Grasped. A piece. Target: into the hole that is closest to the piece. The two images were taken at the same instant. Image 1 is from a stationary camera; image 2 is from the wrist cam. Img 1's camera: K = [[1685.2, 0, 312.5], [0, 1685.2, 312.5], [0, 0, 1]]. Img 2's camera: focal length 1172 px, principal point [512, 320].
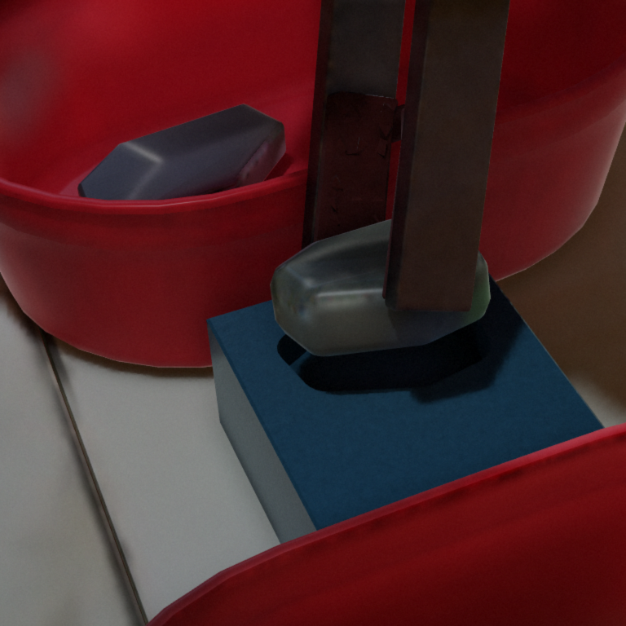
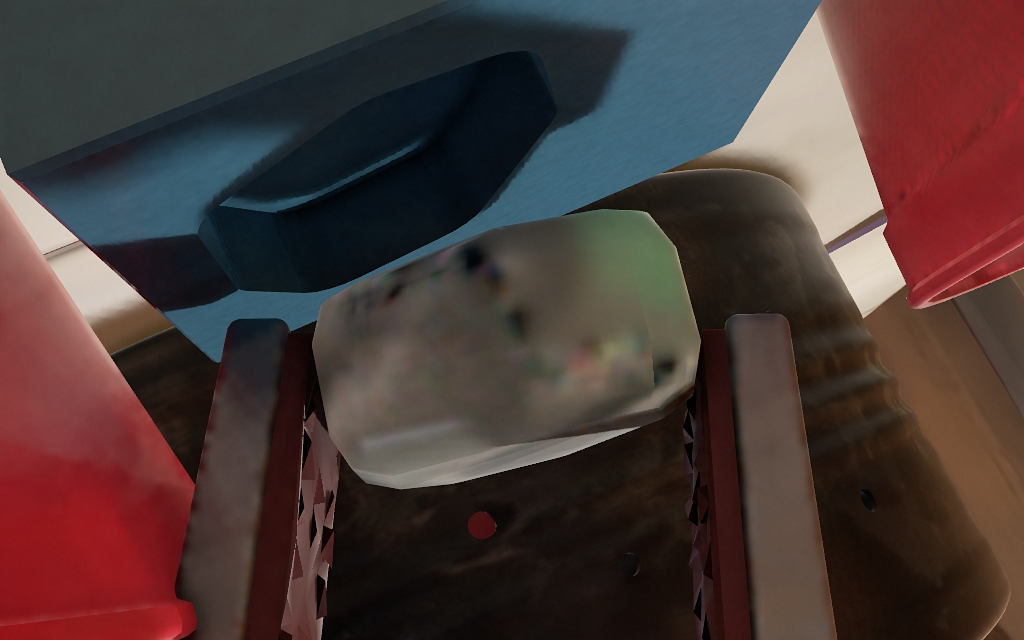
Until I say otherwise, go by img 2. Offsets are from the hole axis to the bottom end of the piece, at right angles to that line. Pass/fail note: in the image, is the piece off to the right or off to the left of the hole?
Off to the right
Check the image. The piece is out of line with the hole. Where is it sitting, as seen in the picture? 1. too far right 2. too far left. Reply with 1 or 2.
1
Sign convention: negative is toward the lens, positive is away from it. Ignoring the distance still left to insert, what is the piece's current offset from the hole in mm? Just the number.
2.2
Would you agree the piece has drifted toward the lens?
No
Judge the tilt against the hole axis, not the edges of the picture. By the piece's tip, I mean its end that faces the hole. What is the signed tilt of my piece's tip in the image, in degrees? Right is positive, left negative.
12°
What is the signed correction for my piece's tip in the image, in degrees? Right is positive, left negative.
-12°
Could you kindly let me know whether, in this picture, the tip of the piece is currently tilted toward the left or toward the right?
The tip is tilted toward the right.
